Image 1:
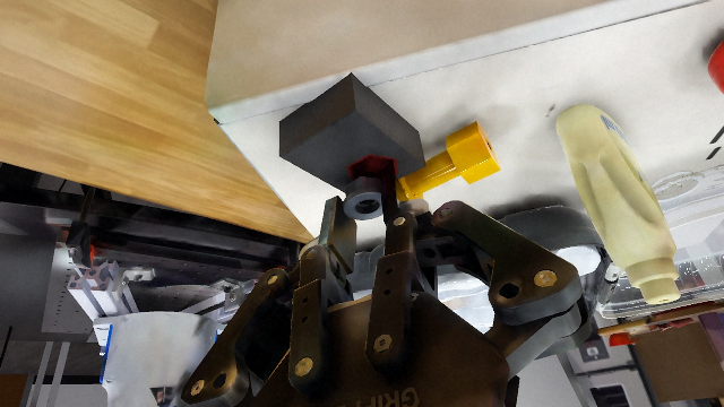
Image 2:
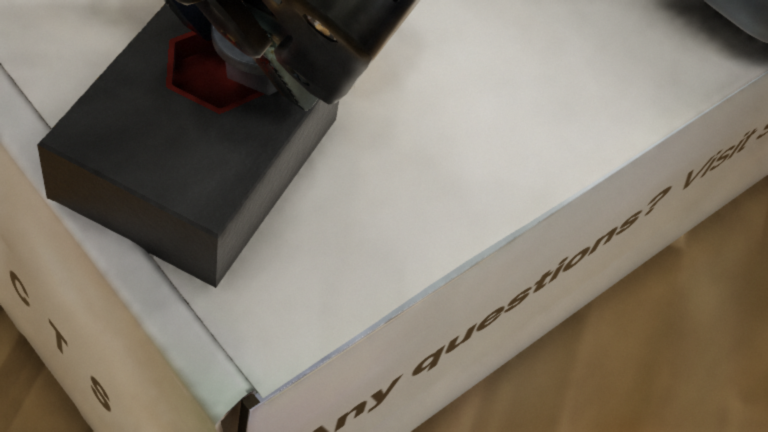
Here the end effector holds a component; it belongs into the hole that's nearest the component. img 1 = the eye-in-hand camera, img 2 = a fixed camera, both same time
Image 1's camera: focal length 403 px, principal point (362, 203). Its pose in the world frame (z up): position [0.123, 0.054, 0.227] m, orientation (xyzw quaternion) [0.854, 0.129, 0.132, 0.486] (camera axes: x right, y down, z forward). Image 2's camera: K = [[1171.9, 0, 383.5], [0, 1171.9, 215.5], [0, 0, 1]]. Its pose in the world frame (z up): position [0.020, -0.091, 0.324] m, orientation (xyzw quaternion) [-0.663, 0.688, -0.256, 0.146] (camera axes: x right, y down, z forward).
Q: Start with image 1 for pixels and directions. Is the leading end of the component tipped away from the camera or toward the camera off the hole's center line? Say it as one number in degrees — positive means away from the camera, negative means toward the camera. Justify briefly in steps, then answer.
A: Leading end at (363, 188)
10 mm back along its center line: (366, 204)
If it were straight, that would be at (365, 205)
The difference has a component of 0.9 px toward the camera
At about 0.98 px/mm, that's 0.9 / 0.98 = 0.9 mm
Its back end leans asin(0.9 / 10) = 5° that way, so its leading end points away from the camera
So: 5
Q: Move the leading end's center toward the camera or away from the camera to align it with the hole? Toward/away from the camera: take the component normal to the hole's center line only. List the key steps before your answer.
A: Image 1: leading end at (363, 188), hole at (372, 170)
Image 2: leading end at (268, 60), hole at (221, 65)
Let g be the gap along the axis, d the offset away from image 1's camera, and s the offset to the right in image 1
s ≈ -5.8 mm
In image 1 it looks 8.2 mm out along the axis: 0.83 g + 0.56 d + 0.01 s = 8.2
In image 2 it looks 10.5 mm across the axis (right is positive): 0.89 d - 0.45 s = 10.5
Solving: g = 4.0 mm, d = 8.9 mm
So: Toward
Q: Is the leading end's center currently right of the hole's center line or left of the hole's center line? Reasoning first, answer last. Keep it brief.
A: Leading end at (363, 188), hole at (372, 170)
Gap along the axis ≈ 4.0 mm
Pushed straight in, it lands at (362, 181)
Its miss has a component of 11.5 px left
Scale that way ≈ 1.97 px/mm
Offset = 11.5 / 1.97 = 5.8 mm
So: Left
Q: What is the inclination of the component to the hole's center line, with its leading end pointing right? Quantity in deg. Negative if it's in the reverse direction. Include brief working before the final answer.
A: Leading end at (363, 188)
10 mm back along its center line: (366, 204)
If it were straight, that would be at (365, 205)
The difference has a component of 1.3 px right
At about 2.0 px/mm, that's 1.3 / 2.0 = 0.6 mm
Its back end leans asin(0.6 / 10) = 3° that way, so its leading end points left
So: -3
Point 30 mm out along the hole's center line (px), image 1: (380, 224)
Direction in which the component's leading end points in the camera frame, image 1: [-0.16, -0.80, 0.57]
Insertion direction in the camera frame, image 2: [-0.14, 0.55, 0.83]
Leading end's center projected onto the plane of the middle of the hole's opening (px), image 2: (267, 71)
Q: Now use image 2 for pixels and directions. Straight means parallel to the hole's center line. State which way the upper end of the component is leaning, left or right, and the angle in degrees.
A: Left, 7 degrees
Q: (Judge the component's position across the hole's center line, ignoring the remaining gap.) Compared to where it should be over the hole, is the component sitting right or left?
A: right
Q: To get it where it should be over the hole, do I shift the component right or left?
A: left
